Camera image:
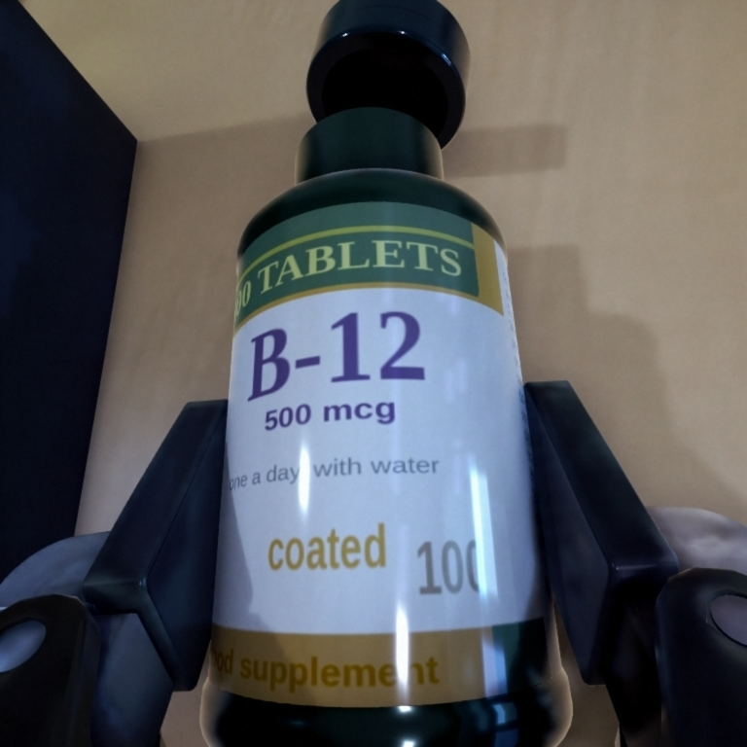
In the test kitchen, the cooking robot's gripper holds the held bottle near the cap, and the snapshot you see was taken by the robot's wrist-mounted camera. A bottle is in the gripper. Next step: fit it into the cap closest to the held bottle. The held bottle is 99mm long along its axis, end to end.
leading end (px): (368, 168)
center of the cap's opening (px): (384, 108)
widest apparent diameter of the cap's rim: 128 px
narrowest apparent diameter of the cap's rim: 105 px
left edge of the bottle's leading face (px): (295, 162)
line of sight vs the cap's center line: 43°
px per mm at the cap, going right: 4.1
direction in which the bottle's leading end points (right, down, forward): [-0.03, -0.94, 0.34]
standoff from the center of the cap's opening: 26.5 mm
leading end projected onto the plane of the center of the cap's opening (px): (386, 76)

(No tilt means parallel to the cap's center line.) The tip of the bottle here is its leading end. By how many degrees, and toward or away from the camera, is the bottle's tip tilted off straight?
2 degrees, away from the camera.

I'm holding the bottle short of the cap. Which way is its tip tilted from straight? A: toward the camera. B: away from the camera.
B

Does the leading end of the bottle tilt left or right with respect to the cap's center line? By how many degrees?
left, 10°

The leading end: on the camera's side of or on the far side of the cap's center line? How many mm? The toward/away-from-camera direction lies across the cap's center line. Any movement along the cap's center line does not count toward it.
camera's side, 8.7 mm

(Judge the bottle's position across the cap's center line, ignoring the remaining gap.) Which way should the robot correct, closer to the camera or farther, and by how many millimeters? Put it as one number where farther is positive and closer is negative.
+8.7 mm
